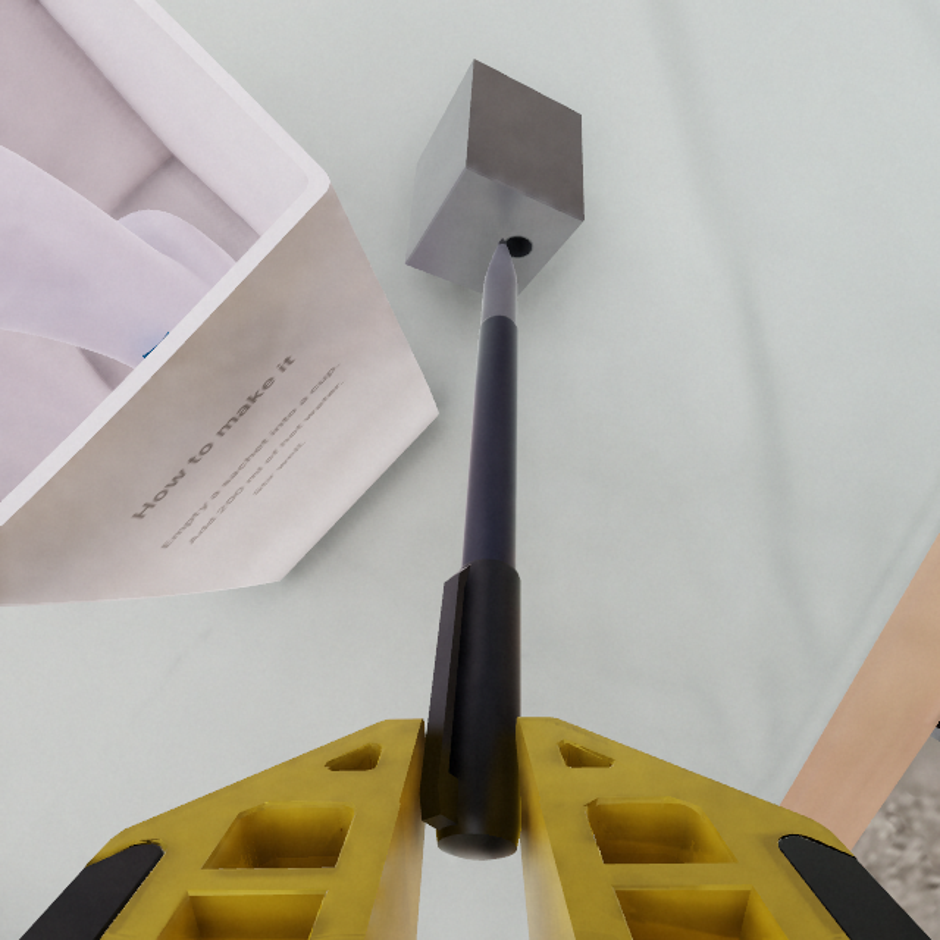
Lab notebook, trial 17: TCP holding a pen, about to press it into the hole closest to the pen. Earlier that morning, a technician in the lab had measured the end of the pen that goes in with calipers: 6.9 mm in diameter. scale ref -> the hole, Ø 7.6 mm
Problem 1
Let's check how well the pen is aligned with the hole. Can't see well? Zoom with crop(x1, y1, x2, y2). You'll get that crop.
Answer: crop(420, 190, 650, 420)
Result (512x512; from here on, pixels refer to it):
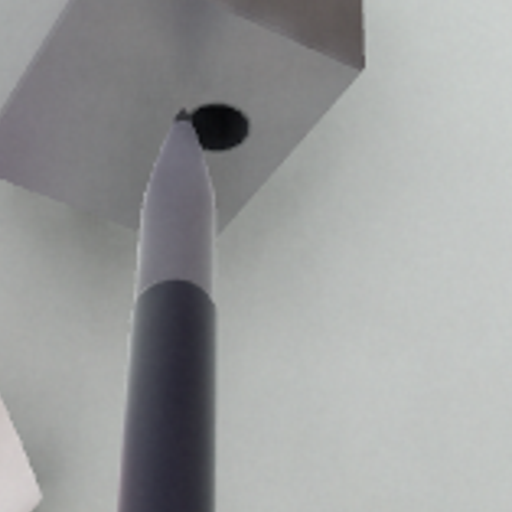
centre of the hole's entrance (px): (216, 128)
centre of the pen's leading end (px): (183, 111)
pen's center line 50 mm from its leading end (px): (170, 366)
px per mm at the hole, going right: 8.2
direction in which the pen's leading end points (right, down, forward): [0.06, -0.71, 0.70]
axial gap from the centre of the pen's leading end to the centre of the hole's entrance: 2.9 mm
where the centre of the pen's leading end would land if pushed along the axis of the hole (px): (183, 92)
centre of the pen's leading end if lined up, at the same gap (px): (216, 146)
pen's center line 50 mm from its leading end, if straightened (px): (168, 470)
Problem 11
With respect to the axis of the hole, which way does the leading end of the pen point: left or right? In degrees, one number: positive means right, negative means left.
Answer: 0
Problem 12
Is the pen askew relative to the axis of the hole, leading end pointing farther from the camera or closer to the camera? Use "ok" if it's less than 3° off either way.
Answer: farther
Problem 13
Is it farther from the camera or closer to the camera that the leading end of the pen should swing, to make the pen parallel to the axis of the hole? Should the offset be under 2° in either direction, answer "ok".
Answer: closer
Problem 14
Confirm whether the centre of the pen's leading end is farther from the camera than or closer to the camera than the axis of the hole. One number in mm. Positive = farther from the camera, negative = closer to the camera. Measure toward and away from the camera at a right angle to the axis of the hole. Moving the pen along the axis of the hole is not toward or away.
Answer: -5.6
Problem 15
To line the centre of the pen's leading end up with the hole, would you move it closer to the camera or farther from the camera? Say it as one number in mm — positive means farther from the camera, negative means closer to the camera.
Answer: 5.6
